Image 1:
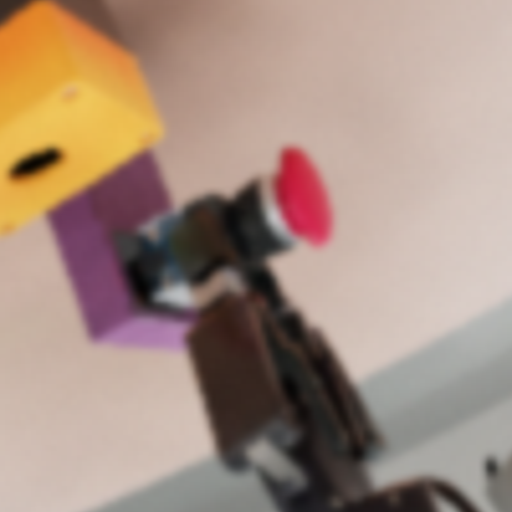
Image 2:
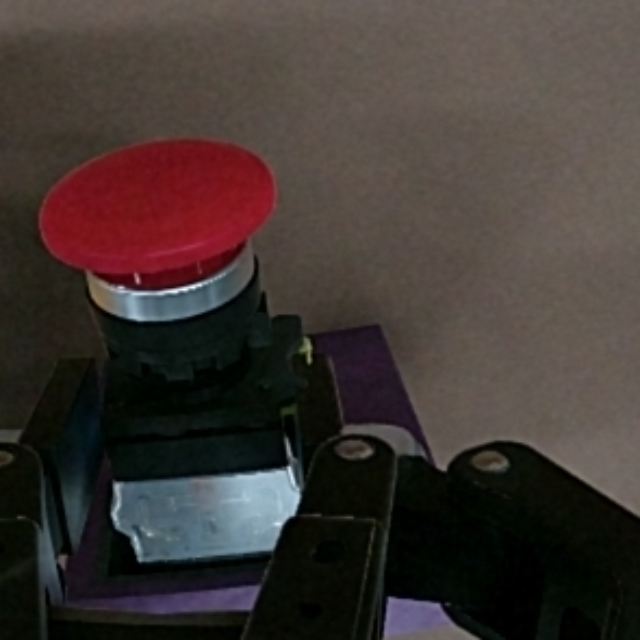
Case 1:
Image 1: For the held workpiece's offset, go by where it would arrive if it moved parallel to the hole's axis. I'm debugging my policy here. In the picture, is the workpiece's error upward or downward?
Downward

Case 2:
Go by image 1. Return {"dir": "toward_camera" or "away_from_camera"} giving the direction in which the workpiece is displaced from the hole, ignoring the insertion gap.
{"dir": "away_from_camera"}

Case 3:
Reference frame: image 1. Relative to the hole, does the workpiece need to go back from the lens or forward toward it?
Forward toward the lens, 4 mm.

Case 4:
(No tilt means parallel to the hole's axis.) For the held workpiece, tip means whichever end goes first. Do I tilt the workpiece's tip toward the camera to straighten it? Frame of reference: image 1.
Yes.

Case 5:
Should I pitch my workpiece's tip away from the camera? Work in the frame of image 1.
No.

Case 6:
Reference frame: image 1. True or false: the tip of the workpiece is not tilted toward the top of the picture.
False

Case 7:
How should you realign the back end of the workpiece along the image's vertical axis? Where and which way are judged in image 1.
Tilt it up

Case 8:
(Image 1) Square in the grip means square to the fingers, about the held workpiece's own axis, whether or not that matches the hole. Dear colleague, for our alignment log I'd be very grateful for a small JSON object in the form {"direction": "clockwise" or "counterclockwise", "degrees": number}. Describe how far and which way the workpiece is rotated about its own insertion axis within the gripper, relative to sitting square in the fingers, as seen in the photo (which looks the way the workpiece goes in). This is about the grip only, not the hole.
{"direction": "counterclockwise", "degrees": 2}

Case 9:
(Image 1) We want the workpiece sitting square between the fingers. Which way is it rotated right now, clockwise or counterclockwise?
Right now it's rotated counterclockwise, by 2°.
